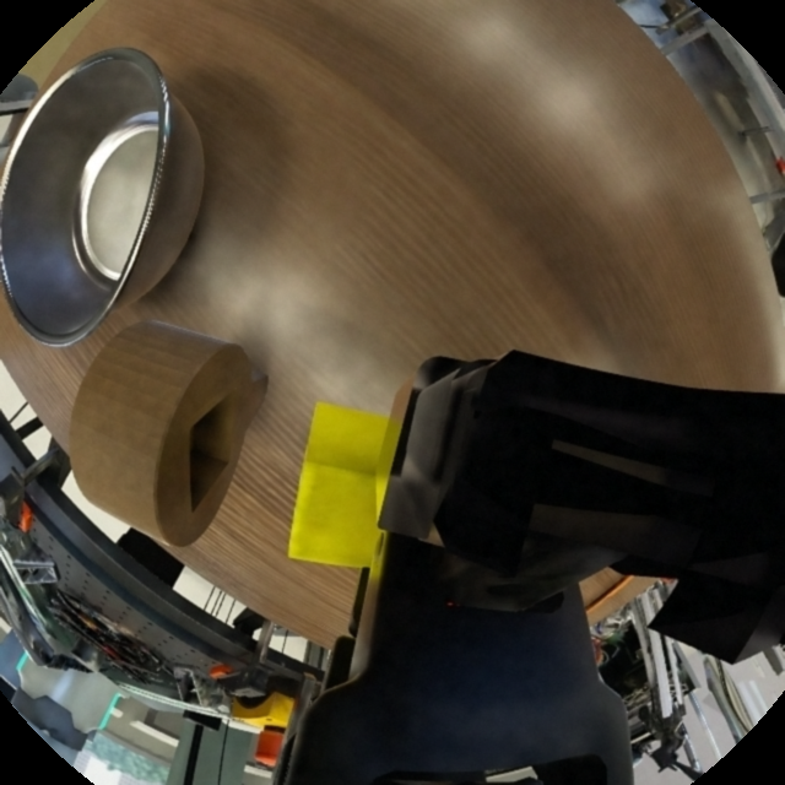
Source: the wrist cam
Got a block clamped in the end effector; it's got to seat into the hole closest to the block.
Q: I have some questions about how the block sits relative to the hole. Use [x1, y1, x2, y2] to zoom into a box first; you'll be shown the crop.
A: [0, 290, 460, 750]
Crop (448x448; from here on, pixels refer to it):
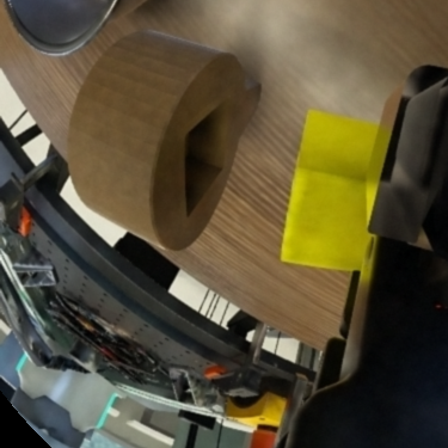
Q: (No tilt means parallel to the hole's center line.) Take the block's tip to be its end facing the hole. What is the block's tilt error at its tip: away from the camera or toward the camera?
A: The tip is off by 5° toward the camera.
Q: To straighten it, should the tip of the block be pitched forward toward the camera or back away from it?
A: The tip should be pitched back away from the camera.
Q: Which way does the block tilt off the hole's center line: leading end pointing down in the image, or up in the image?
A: Down
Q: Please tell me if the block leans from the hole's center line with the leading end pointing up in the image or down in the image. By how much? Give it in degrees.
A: 5° down
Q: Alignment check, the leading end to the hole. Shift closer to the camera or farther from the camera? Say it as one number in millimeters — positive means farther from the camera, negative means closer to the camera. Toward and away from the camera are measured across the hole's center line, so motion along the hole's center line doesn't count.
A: 18.4
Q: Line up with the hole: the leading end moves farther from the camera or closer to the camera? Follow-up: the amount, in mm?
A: 18.4 mm farther
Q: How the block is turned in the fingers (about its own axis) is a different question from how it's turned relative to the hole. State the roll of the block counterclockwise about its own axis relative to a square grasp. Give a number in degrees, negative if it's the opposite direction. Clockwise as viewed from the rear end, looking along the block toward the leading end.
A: -1
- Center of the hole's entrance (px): (207, 154)
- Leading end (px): (292, 182)
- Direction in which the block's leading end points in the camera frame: [-0.95, -0.23, -0.21]
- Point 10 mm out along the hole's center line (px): (235, 164)
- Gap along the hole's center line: 30.8 mm
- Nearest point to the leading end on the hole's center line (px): (297, 184)
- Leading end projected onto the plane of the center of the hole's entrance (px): (185, 146)
